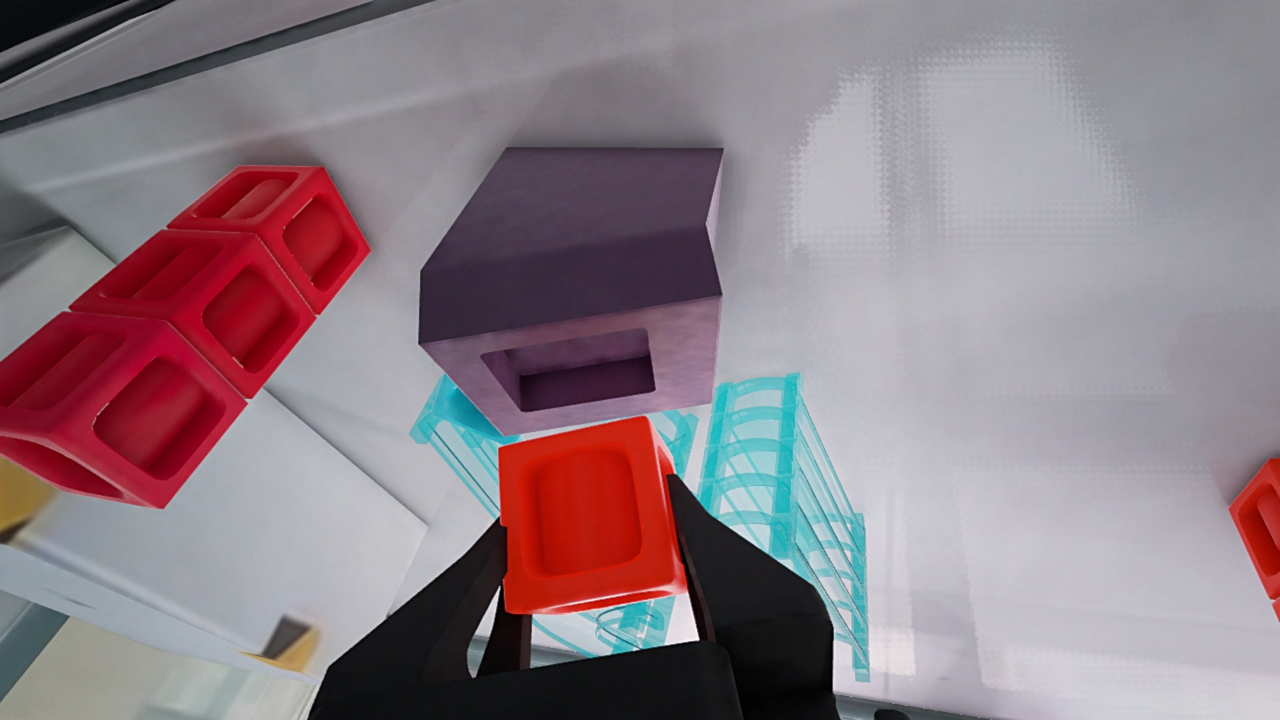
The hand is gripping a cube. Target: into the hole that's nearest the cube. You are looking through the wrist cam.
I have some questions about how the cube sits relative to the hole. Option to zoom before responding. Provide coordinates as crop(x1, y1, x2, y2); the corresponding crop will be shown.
crop(350, 230, 800, 680)
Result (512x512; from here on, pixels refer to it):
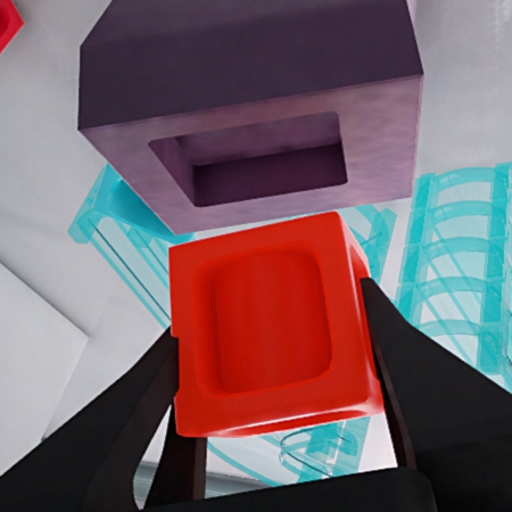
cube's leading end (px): [275, 249]
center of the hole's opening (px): [258, 165]
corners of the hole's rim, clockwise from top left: [144, 141], [337, 109], [348, 184], [195, 208]
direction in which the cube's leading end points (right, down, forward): [-0.15, -0.89, 0.43]
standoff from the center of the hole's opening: 24.7 mm
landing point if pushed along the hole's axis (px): [266, 167]
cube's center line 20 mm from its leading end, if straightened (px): [283, 323]

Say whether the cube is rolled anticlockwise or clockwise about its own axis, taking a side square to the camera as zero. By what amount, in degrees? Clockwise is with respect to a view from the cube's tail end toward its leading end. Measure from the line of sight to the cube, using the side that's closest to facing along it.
14° anticlockwise

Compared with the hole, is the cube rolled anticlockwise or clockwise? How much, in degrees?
7° anticlockwise

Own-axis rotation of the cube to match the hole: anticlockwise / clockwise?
clockwise

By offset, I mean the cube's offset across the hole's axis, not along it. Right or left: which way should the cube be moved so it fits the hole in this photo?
left

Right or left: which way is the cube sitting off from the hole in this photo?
right

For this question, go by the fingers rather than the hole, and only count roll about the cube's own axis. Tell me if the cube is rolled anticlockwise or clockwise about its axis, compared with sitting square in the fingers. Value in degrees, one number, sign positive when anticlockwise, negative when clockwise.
7

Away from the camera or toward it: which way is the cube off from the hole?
away
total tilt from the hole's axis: 1°
